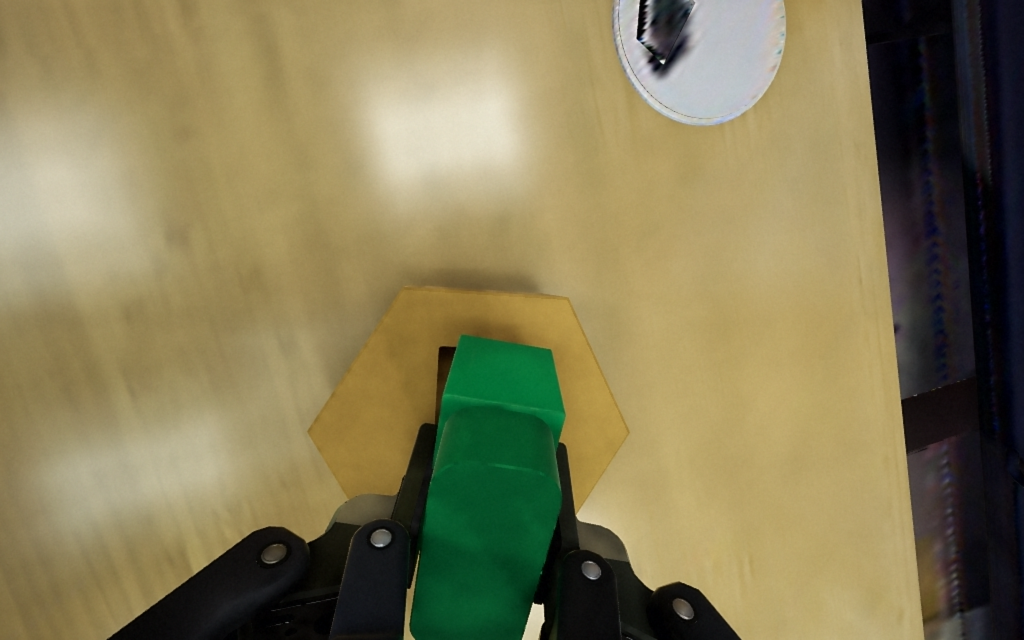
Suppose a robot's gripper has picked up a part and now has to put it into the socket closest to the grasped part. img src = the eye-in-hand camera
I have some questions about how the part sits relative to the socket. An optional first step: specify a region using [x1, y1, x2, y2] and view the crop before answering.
[320, 150, 810, 640]
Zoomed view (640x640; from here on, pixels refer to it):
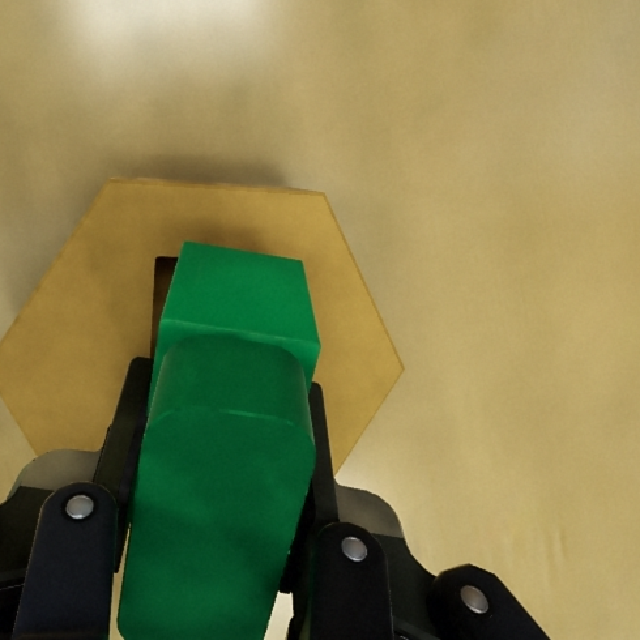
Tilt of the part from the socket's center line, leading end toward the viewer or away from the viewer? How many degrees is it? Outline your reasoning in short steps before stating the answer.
Leading end at (223, 353)
50 mm back along its center line: (211, 510)
If it were straight, that would be at (258, 446)
The difference has a component of 50.4 px away from the viewer
At about 5.0 px/mm, that's 50.4 / 5.0 = 10.1 mm
Its back end leans asin(10.1 / 50) = 12° that way, so its leading end points toward the viewer
=> 12° toward
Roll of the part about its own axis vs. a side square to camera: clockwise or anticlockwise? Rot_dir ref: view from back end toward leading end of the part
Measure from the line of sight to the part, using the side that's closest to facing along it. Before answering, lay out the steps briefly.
Across its leading end, its midline runs from (166, 345) to (279, 362)
Square to the camera, that would run from (166, 349) to (280, 357)
So it's rolled about 6° clockwise
=> Clockwise
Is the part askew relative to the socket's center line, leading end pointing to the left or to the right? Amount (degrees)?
14° right
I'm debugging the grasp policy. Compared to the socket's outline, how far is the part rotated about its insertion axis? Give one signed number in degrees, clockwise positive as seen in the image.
5°
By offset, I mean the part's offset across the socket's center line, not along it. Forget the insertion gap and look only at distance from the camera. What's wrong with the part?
Too close to the camera.
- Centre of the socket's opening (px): (208, 369)
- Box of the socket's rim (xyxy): [143, 256, 274, 477]
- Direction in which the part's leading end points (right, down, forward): [0.00, -0.36, 0.93]
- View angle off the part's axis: 35°
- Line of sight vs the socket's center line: 22°
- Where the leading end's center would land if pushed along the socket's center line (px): (217, 338)
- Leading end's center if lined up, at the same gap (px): (213, 387)
